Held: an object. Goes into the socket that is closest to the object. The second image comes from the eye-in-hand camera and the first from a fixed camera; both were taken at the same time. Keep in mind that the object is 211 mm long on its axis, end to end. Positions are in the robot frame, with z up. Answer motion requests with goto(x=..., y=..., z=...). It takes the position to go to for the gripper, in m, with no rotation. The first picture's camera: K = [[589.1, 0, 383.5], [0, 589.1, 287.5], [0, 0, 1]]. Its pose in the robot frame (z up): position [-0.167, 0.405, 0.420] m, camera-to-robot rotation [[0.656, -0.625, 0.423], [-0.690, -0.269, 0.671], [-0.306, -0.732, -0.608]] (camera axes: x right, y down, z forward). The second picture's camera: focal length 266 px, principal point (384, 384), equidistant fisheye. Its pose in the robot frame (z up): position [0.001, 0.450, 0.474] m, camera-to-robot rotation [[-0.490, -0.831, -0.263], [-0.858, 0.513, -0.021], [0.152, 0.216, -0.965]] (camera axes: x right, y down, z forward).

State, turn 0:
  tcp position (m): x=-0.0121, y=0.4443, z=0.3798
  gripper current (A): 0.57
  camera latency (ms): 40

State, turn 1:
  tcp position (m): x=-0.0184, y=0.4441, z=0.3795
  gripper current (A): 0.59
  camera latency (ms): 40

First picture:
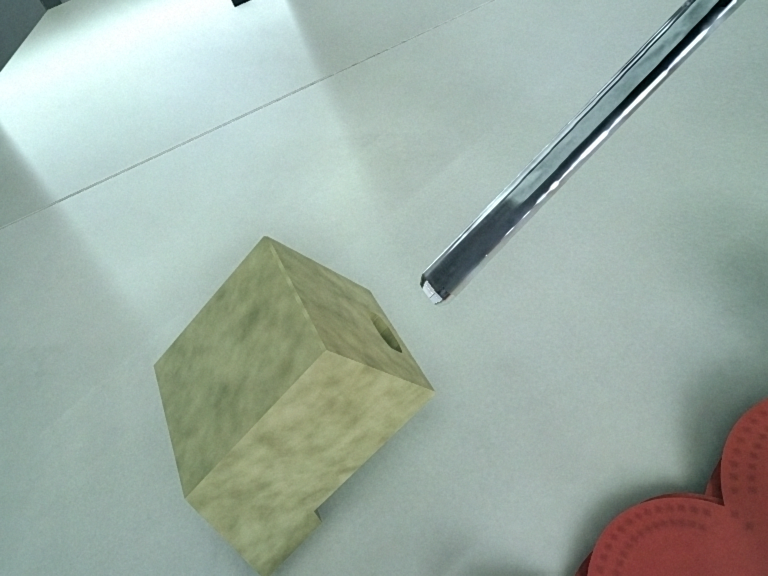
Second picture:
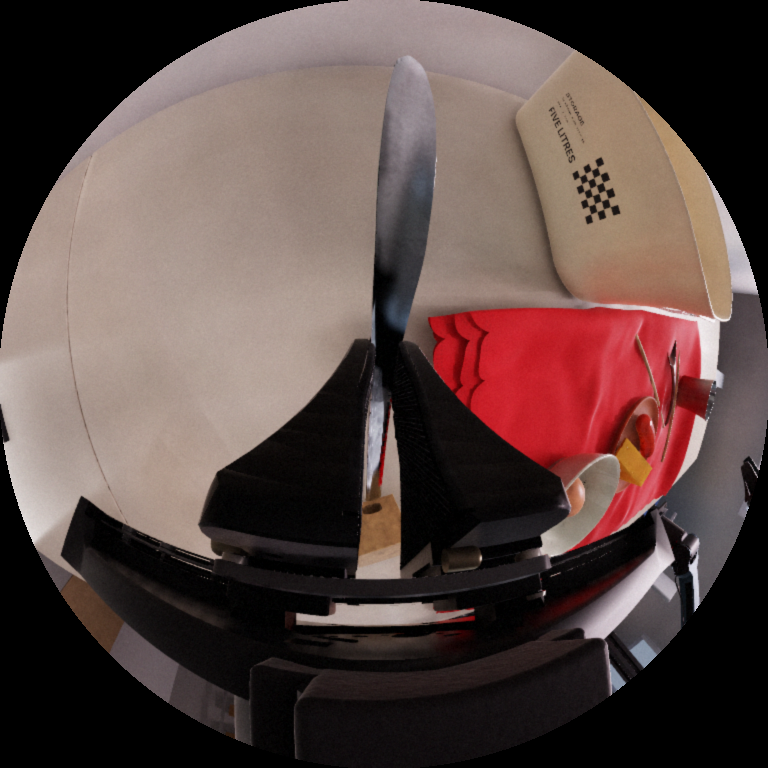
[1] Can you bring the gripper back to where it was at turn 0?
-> goto(x=-0.0121, y=0.4443, z=0.3798)
